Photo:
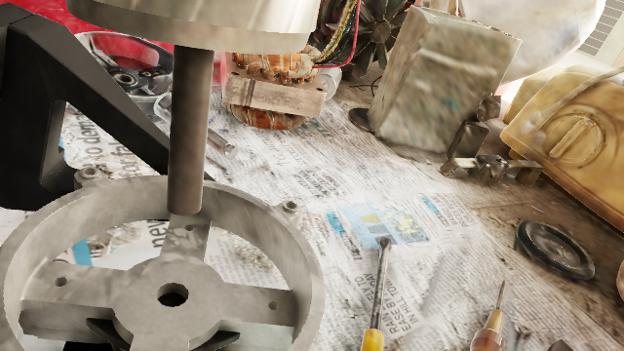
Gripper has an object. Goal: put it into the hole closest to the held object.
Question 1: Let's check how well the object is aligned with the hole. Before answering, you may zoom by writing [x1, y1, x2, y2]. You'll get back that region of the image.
[30, 60, 300, 330]
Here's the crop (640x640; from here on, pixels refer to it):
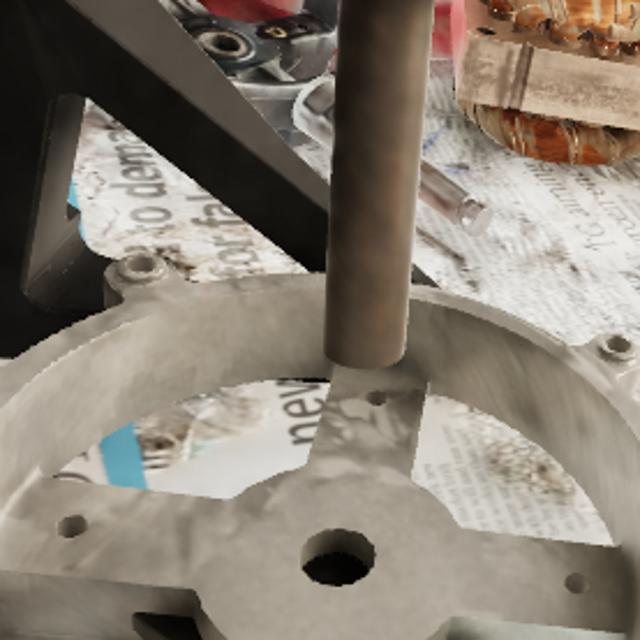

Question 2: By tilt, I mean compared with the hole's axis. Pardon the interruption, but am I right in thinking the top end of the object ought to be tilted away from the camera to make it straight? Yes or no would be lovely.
No

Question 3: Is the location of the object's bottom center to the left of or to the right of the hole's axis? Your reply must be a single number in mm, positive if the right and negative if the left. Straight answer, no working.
-0.4

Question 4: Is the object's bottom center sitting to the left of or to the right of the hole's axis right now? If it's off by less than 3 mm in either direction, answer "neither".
neither

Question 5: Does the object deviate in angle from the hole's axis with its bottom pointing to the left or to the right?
right

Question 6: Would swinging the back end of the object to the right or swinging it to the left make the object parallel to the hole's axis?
right

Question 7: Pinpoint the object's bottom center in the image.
[364, 348]

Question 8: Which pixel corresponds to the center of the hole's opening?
[337, 556]

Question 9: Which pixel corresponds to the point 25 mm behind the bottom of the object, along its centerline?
[380, 105]

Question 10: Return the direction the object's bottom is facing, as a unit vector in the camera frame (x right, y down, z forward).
[-0.19, 0.89, 0.42]

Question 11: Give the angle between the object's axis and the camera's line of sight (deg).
59°

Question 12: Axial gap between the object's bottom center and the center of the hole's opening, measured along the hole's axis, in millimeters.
30.5 mm

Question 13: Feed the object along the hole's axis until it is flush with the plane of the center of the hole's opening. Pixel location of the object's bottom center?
[334, 556]

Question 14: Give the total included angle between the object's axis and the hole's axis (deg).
8°
